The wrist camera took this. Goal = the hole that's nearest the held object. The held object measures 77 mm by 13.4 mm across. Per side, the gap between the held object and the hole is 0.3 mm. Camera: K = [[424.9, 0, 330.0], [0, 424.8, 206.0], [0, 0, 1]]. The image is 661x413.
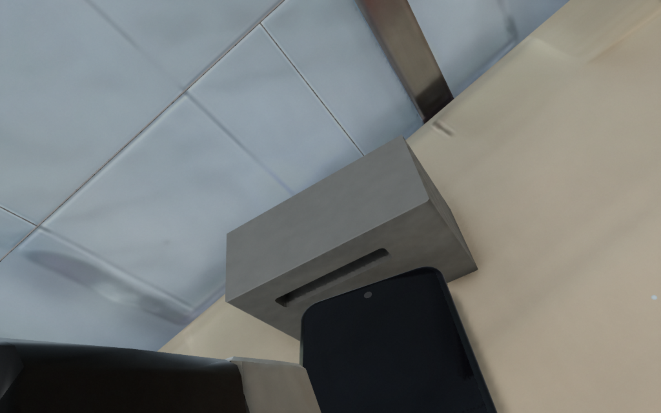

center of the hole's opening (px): [331, 279]
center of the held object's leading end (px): [370, 291]
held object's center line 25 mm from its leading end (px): [376, 327]
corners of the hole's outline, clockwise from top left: [272, 300], [383, 246], [393, 257], [286, 308]
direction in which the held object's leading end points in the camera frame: [-0.03, -0.52, 0.85]
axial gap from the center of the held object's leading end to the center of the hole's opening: 24 mm
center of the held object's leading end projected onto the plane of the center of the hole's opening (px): [361, 255]

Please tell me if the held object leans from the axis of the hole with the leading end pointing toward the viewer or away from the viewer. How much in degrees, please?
17° away

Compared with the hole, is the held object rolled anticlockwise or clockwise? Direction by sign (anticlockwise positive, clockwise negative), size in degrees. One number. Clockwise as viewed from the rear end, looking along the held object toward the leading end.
-10

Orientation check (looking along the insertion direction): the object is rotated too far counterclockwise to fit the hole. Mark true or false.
False

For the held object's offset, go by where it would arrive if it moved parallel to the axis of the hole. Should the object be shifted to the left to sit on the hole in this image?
Yes

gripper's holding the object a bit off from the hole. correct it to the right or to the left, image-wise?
to the left

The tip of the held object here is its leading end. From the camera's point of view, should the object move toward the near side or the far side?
Toward the far side.

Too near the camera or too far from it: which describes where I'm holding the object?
Too near the camera.

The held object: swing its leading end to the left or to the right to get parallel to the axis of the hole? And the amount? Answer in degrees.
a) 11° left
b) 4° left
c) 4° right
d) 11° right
b

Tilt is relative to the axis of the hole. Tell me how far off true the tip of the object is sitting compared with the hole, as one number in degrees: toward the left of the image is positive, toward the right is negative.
-4°
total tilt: 17°
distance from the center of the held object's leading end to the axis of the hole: 27 mm
